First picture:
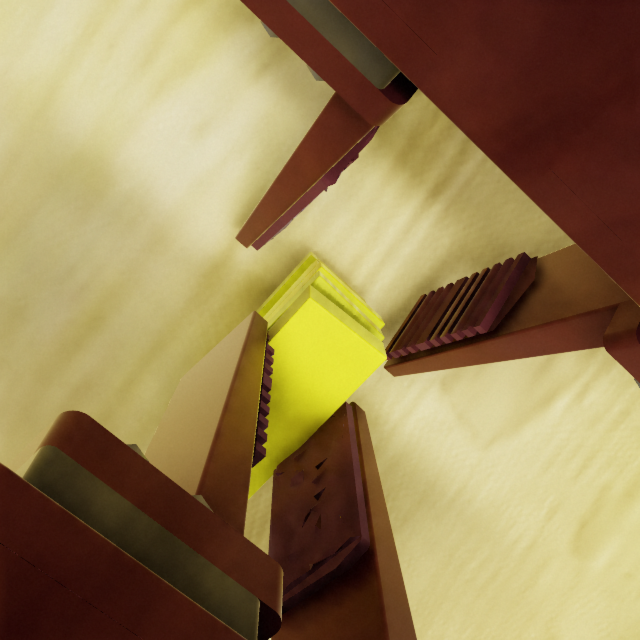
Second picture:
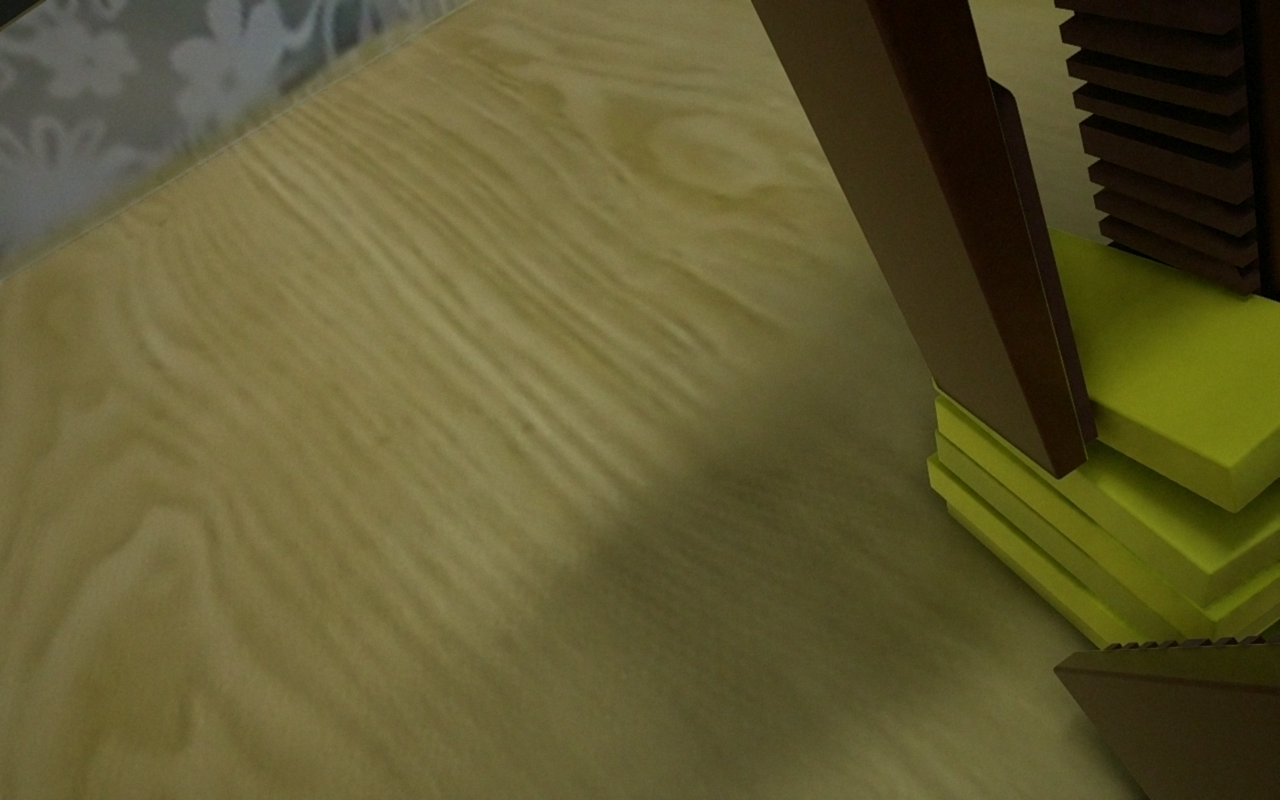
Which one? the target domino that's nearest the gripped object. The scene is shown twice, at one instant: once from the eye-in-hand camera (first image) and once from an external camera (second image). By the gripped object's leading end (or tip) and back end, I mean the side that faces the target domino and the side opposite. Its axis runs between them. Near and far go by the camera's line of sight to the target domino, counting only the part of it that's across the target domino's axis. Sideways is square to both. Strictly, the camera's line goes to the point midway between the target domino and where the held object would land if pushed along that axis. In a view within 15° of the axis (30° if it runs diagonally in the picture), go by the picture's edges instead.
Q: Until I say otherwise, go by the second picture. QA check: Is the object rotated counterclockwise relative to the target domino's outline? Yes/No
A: Yes
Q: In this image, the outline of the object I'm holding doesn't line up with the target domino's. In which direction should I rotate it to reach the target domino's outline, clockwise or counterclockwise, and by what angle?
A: Clockwise, 4°.
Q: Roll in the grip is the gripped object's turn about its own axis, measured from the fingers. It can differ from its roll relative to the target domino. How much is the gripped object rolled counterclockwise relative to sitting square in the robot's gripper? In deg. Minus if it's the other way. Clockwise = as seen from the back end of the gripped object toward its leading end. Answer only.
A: 6
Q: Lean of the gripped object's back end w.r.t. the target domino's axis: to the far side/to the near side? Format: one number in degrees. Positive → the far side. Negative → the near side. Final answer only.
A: 1
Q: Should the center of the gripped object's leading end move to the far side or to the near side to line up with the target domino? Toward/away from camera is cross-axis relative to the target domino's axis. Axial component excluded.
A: near side
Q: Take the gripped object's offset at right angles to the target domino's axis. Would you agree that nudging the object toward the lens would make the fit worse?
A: No
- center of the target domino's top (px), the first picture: (281, 379)
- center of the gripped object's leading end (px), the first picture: (276, 389)
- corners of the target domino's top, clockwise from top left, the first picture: (319, 274), (386, 338), (245, 477), (177, 419)
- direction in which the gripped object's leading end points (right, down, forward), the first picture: [-0.02, -0.39, 0.92]
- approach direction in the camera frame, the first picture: [-0.04, -0.23, 0.97]
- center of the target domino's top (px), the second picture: (1113, 404)
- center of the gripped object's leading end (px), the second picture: (1114, 363)
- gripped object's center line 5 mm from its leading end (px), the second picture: (1108, 333)
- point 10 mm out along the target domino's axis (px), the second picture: (1117, 346)
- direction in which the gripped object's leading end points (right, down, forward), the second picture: [0.46, 0.67, 0.58]
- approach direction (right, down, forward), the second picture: [0.32, 0.67, 0.67]
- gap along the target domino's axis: 0.6 cm
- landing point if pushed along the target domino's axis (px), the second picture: (1112, 399)
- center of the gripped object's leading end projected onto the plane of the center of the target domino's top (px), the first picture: (277, 379)
